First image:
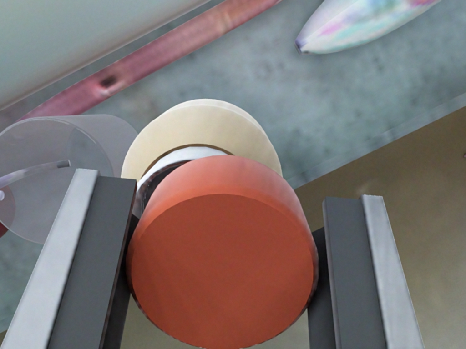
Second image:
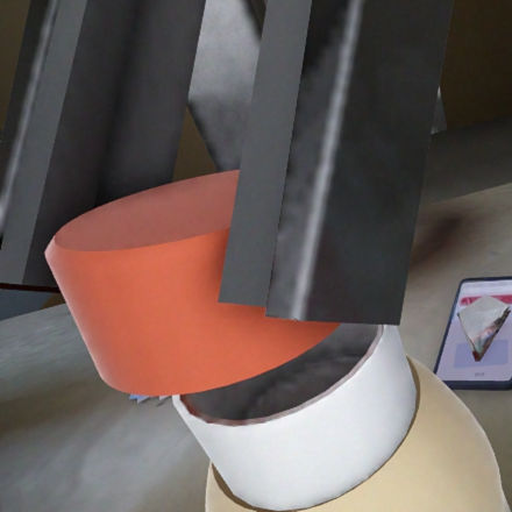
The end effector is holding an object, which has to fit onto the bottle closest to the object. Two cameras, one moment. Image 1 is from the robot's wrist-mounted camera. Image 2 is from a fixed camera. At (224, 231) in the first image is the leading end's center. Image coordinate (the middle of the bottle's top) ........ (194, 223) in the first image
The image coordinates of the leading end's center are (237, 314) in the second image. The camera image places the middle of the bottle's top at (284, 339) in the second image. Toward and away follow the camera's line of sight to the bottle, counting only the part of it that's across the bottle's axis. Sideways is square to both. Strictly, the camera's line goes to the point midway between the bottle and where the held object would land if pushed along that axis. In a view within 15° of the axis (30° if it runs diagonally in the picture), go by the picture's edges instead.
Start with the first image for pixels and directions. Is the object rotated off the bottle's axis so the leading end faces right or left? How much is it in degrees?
Right, 1°

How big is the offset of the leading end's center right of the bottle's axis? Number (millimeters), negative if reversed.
7.7

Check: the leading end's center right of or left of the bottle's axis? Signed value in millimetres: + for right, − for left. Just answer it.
7.7

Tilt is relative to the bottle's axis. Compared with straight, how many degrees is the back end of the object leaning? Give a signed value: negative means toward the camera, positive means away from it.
+9°

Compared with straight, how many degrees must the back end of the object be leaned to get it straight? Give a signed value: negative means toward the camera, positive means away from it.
-9°
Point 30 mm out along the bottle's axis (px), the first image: (185, 273)
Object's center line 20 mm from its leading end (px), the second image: (200, 199)
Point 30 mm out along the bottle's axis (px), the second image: (206, 173)
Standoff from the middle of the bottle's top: 4.8 mm
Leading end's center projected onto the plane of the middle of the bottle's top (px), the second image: (248, 335)
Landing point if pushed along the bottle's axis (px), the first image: (224, 225)
